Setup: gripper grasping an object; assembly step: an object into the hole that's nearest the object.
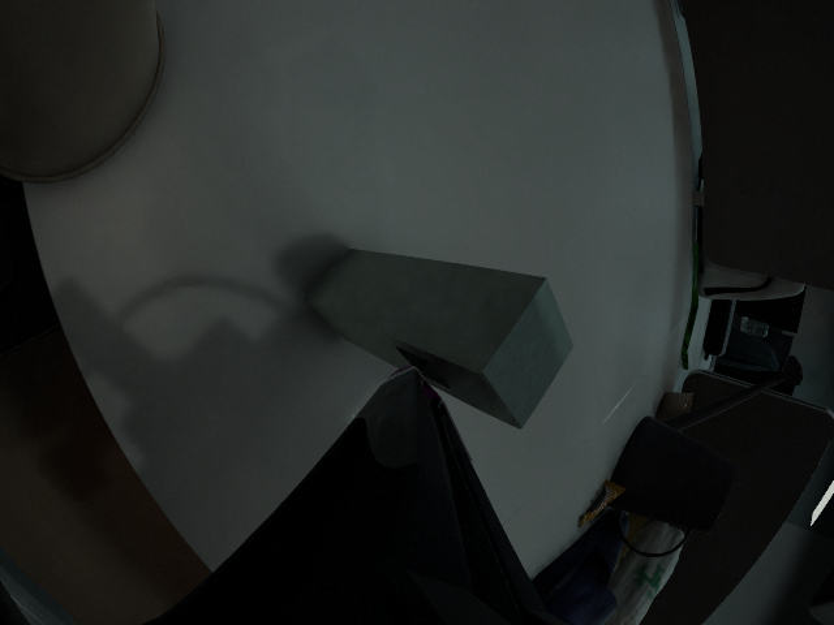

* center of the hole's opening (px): (422, 367)
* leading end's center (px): (426, 381)
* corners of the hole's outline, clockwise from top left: (393, 344), (426, 359), (452, 390), (419, 373)
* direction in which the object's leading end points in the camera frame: [0.74, -0.67, 0.10]
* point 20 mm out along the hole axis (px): (375, 426)
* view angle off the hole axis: 78 degrees
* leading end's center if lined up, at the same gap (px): (417, 374)
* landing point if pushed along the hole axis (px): (431, 374)

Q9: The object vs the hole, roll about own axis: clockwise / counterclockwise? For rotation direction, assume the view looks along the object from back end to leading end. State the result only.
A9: counterclockwise

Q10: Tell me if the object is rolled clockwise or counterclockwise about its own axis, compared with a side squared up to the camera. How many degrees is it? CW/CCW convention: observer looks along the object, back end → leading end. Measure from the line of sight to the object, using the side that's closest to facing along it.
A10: clockwise, 24 degrees

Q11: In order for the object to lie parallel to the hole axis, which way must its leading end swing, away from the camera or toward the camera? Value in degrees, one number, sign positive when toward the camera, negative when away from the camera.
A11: -11
